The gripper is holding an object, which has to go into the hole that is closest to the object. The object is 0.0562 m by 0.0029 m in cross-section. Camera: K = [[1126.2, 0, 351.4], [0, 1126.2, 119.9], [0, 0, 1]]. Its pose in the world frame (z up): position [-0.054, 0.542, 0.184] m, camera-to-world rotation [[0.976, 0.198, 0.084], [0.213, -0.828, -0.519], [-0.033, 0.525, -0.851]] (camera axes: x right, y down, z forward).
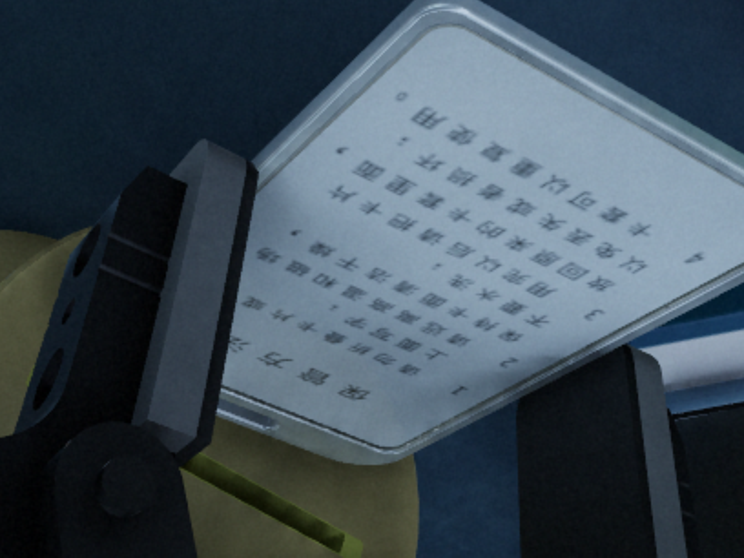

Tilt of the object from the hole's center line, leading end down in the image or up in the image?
down
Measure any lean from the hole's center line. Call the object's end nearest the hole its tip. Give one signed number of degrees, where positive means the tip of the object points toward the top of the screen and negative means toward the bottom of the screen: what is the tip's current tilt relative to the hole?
-4.8
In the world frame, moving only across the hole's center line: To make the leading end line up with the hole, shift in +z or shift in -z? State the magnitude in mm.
+z, 6 mm
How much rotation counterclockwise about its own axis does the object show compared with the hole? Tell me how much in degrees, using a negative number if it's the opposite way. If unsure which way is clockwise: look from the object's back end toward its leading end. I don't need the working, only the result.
7.4
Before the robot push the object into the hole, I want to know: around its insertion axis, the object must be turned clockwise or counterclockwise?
Clockwise
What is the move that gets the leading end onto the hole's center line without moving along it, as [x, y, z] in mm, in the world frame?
[1.5, -3.4, 6.2]
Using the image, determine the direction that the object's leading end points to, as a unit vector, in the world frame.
[-0.37, -0.88, -0.30]
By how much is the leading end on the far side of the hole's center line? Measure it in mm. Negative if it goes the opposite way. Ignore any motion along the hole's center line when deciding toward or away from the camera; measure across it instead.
3
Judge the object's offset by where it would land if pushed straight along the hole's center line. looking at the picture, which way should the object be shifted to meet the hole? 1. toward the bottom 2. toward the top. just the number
1
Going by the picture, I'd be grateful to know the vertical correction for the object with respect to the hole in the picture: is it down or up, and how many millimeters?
Down, 7 mm
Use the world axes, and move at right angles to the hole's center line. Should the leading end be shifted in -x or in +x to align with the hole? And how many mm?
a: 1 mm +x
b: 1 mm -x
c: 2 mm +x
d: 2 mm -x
c
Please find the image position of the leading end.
[226, 412]
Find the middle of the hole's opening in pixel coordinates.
[204, 468]
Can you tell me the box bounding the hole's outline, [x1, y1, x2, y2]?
[47, 375, 345, 554]
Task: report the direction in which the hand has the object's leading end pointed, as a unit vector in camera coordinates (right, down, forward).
[-0.54, 0.50, 0.68]
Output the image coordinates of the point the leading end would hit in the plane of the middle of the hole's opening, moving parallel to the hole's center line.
[203, 423]
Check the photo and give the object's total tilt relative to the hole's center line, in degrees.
4.8°
